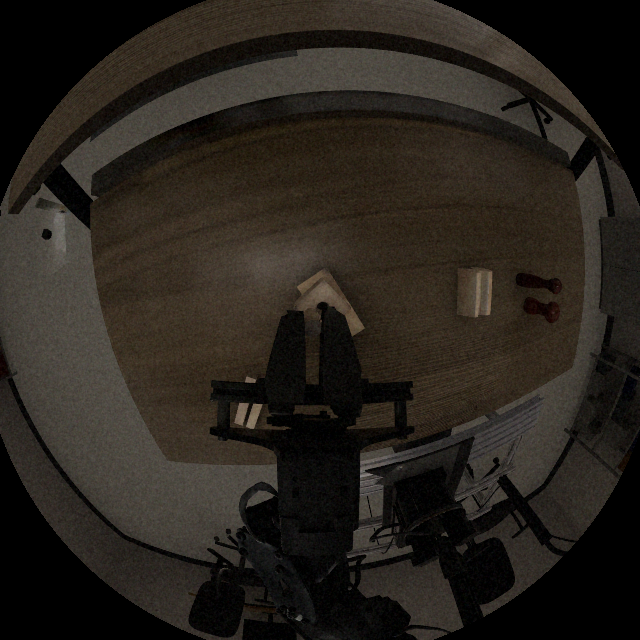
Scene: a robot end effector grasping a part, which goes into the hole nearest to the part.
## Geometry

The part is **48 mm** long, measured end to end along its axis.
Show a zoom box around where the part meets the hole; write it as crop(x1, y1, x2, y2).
crop(250, 280, 350, 380)
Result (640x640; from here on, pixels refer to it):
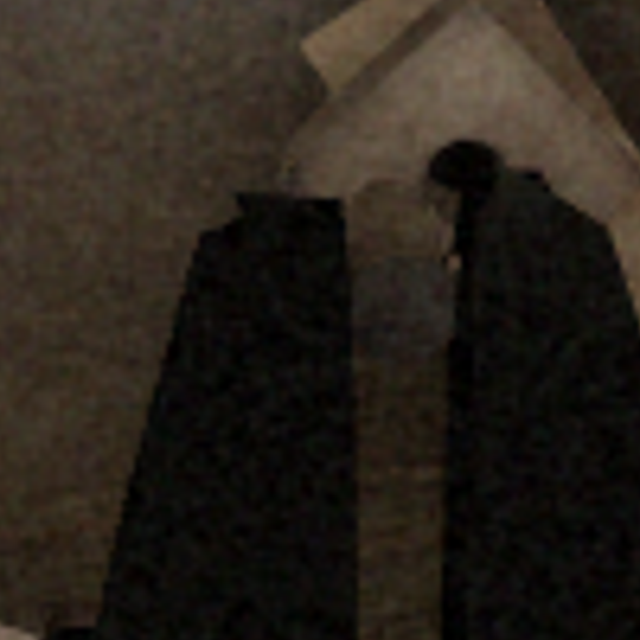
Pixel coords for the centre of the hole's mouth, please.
(466, 183)
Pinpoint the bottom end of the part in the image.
(388, 219)
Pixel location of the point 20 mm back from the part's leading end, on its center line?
(392, 250)
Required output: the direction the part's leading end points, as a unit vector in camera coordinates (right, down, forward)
[-0.06, -0.17, 0.98]
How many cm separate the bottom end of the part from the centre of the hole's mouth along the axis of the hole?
Hard to tell when looking along the axis: roughly 0 to 0.8 cm. A side view would settle it.
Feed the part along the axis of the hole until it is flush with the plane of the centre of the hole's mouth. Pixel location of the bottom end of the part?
(388, 218)
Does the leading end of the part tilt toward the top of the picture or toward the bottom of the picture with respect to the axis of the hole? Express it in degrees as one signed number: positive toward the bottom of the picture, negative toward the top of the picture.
4
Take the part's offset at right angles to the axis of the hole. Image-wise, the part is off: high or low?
Low
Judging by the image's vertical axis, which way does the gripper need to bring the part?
Up
